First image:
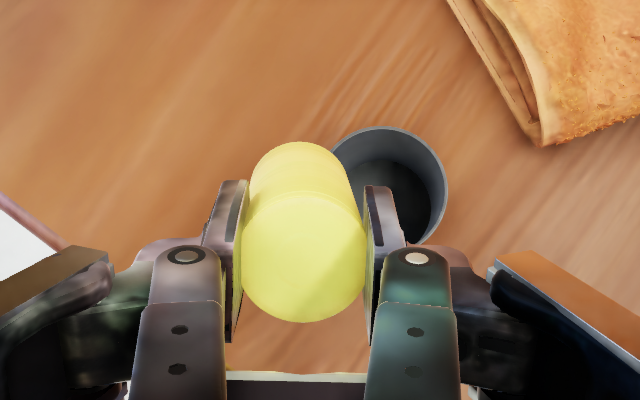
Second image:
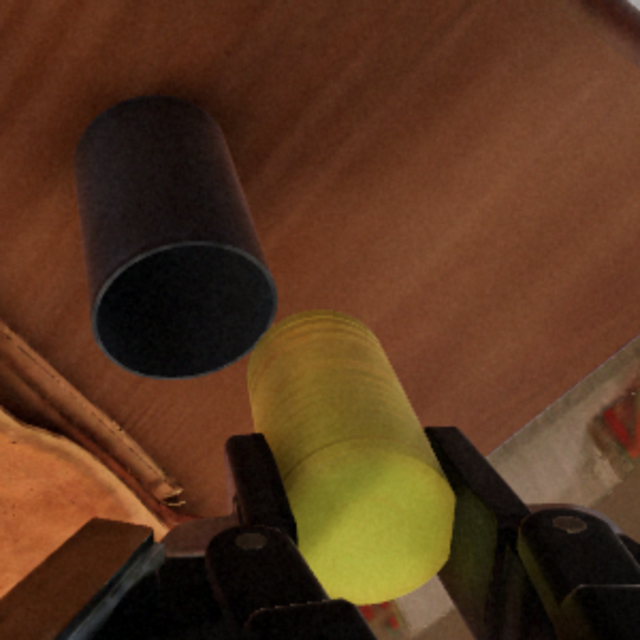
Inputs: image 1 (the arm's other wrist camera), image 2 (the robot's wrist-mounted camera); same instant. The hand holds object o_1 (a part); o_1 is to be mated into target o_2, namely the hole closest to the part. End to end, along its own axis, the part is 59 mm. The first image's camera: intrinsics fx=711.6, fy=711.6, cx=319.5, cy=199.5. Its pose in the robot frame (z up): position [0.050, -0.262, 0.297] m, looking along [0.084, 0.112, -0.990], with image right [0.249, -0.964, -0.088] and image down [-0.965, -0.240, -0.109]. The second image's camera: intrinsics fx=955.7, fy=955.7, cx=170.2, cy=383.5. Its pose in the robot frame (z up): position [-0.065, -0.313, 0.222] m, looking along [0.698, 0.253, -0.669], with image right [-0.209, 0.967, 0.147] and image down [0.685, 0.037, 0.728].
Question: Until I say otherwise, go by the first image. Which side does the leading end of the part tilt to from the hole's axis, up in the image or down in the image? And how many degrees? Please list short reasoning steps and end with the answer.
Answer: Leading end at (299, 190)
50 mm back along its center line: (302, 247)
If it were straight, that would be at (273, 163)
The difference has a component of 82.1 px down in the image
At about 4.33 px/mm, that's 82.1 / 4.33 = 19.0 mm
Its back end leans asin(19.0 / 50) = 22° that way, so its leading end points up in the image
Answer: Up, 22°

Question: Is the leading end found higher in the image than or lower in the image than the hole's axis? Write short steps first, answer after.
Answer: Leading end at (299, 190), hole at (381, 190)
Gap along the axis ≈ 25.7 mm
Pushed straight in, it lands at (308, 199)
Its miss has a component of 8.2 px down in the image
Scale that way ≈ 2.99 px/mm
Offset = 8.2 / 2.99 = 2.7 mm
Answer: Lower

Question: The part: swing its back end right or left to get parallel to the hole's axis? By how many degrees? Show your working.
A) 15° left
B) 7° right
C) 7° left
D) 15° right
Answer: Leading end at (299, 190)
50 mm back along its center line: (302, 247)
If it were straight, that would be at (273, 163)
The difference has a component of 26.8 px right
At about 4.32 px/mm, that's 26.8 / 4.32 = 6.2 mm
Its back end leans asin(6.2 / 50) = 7° that way, so its leading end points left
Answer: C

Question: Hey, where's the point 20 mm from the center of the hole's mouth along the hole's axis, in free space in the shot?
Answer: (381, 182)

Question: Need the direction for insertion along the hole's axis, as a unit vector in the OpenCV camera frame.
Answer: [0.09, 0.11, 0.99]

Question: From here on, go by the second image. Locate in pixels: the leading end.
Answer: (315, 373)

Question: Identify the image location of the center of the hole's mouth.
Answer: (185, 315)

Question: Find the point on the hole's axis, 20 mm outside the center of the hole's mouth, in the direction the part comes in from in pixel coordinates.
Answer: (199, 378)

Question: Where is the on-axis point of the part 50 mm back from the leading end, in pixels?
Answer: (356, 499)

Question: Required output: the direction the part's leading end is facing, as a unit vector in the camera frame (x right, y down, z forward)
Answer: [0.00, -0.43, 0.90]

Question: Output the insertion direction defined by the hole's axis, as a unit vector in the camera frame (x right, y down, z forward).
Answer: [-0.15, -0.73, 0.67]

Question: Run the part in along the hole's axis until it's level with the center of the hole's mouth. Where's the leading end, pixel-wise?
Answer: (288, 293)

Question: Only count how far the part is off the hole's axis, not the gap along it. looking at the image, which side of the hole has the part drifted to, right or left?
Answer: right

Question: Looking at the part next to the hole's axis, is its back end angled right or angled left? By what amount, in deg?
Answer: Left, 2°

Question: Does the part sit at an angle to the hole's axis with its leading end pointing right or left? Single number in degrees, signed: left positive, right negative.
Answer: -2
